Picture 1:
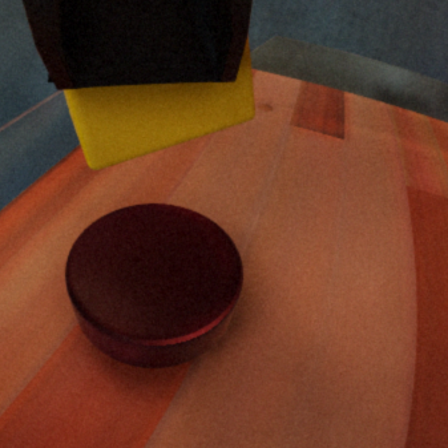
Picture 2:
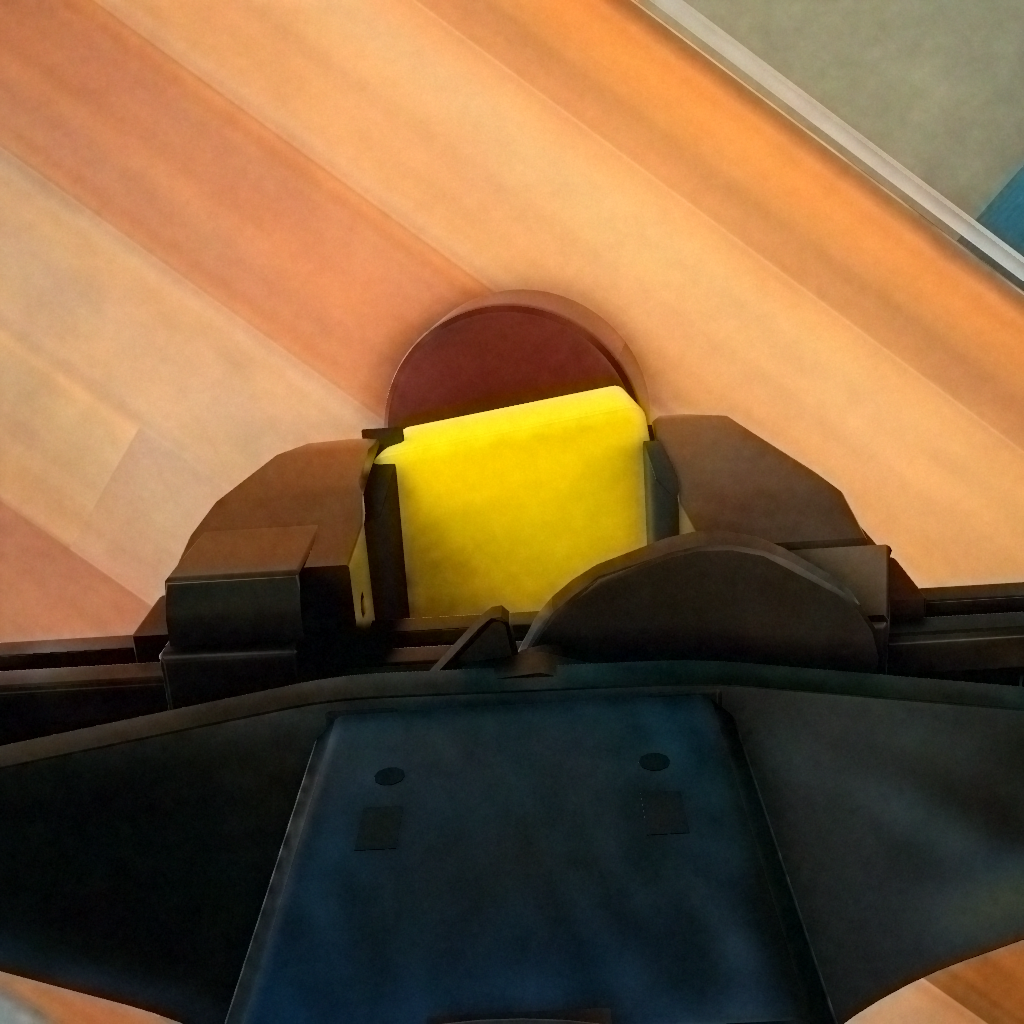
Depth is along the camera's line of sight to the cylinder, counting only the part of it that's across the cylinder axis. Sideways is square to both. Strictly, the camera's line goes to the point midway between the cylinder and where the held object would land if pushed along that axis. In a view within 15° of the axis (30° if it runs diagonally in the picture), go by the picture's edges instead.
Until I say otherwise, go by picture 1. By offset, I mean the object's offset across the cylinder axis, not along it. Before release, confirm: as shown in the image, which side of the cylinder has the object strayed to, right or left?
Left

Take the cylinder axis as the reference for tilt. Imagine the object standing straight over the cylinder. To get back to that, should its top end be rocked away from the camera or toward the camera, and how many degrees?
Toward the camera, 8 degrees.

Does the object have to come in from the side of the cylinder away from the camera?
Yes

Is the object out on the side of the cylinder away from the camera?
Yes

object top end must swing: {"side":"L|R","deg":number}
{"side":"R","deg":11}
